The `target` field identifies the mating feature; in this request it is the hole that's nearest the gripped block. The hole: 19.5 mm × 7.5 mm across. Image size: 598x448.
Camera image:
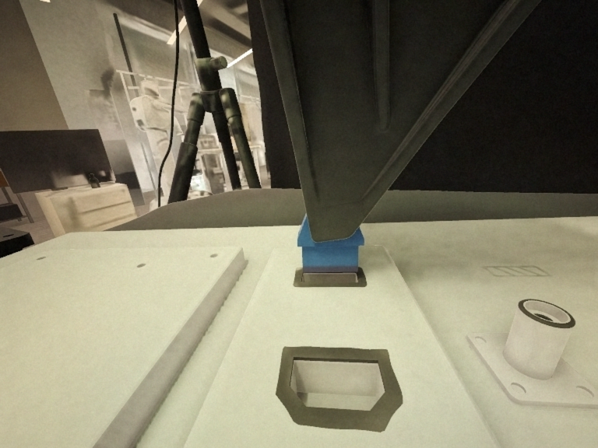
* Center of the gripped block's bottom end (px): (329, 268)
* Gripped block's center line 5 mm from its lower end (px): (329, 254)
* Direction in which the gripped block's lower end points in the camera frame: [0.03, 0.98, 0.20]
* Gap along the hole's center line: 3.2 mm
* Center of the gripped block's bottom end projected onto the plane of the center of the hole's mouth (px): (329, 276)
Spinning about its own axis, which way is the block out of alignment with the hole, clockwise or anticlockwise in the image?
It's out anticlockwise.
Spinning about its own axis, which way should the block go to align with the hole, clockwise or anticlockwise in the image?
It should go clockwise.
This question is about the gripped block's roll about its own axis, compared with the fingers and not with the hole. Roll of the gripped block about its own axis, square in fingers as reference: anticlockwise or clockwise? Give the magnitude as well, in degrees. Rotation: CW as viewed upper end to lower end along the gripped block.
Anticlockwise, 5°
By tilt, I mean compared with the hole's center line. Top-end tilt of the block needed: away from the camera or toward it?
The top end needs tilting 9° toward the camera.
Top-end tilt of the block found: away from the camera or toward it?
The top end is tilted 9° away from the camera.
